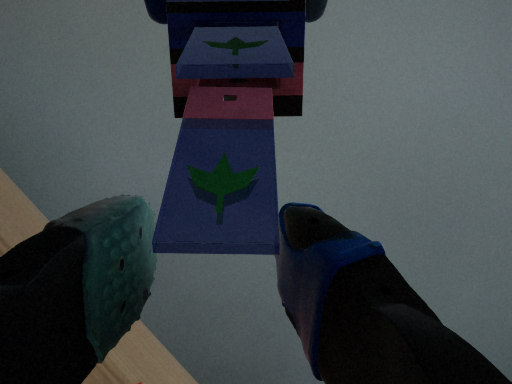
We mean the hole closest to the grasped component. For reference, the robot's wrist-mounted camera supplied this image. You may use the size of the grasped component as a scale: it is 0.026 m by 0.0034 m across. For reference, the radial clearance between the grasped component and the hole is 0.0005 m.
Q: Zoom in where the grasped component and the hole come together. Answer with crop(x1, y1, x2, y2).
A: crop(120, 30, 400, 310)
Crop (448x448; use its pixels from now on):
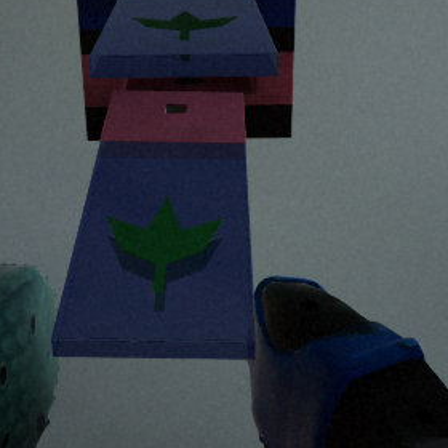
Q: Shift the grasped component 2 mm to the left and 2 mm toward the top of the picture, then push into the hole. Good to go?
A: No. That move goes the wrong way. Tilt the grasped component's tail end 9 deg toward the top of the picture, pivoting on its leading end. Shift the grasped component 2 mm to the right and 2 mm toward the top of the picture. Then push it straight in.
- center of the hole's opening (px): [189, 79]
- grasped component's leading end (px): [177, 98]
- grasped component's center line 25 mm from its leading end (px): [172, 158]
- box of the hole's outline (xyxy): [124, 66, 254, 91]
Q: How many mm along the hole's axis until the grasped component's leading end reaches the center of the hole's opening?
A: Unclear when looking along the axis: roughly 0 to 15 mm. A look from the side would settle it.
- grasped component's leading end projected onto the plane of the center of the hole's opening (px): [179, 86]
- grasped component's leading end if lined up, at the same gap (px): [188, 90]
